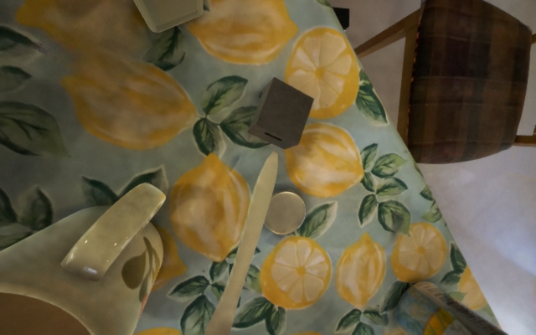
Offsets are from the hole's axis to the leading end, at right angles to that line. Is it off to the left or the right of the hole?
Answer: right
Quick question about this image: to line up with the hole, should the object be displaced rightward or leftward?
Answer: It should be displaced leftward.
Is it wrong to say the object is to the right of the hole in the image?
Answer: No
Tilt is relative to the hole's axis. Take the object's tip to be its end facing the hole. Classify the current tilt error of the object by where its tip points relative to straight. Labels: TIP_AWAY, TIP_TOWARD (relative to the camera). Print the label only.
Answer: TIP_AWAY
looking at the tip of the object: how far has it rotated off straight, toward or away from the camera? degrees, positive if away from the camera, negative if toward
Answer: +9°
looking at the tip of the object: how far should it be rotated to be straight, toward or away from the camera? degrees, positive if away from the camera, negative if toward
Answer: -9°
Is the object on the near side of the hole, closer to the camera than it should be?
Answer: No
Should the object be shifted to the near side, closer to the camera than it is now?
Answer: Yes
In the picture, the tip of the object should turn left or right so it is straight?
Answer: right
